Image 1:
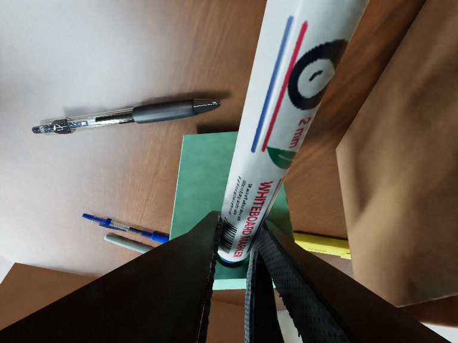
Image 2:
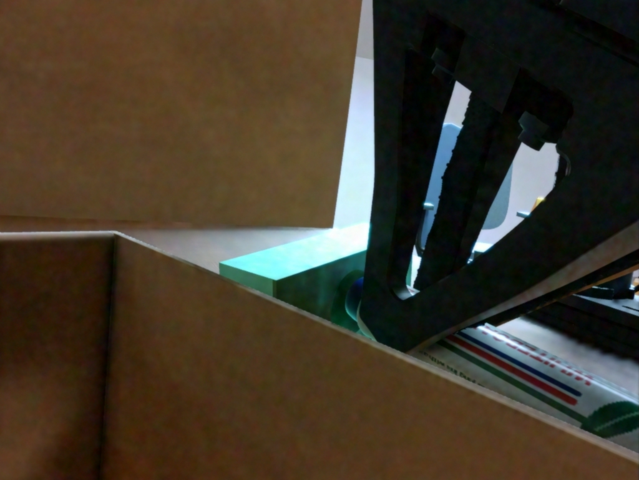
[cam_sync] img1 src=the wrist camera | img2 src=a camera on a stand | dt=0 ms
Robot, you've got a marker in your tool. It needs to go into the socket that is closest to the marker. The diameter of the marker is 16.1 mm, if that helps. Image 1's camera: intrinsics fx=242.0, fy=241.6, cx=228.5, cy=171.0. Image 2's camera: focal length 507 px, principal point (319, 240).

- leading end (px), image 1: (230, 251)
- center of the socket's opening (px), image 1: (232, 247)
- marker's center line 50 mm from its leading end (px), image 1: (253, 185)
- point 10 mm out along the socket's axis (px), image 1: (231, 239)
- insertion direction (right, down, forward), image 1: [0.08, 0.60, 0.80]
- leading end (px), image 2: (359, 295)
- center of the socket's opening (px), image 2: (352, 303)
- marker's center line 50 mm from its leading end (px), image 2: (527, 387)
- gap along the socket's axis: 1.5 mm
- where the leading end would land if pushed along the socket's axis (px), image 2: (355, 294)
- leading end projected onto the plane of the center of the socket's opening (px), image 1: (230, 252)

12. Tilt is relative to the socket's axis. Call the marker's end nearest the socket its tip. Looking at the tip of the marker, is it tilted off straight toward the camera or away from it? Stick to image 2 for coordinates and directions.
Away

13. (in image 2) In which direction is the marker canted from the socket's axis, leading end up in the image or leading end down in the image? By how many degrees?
up, 9 degrees

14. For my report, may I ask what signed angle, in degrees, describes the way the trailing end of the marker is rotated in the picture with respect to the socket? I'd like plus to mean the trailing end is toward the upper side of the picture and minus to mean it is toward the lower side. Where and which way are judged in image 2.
-9°

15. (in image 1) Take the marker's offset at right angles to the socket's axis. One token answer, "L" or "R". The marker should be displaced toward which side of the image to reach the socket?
R

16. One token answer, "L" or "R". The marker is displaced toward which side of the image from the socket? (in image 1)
L
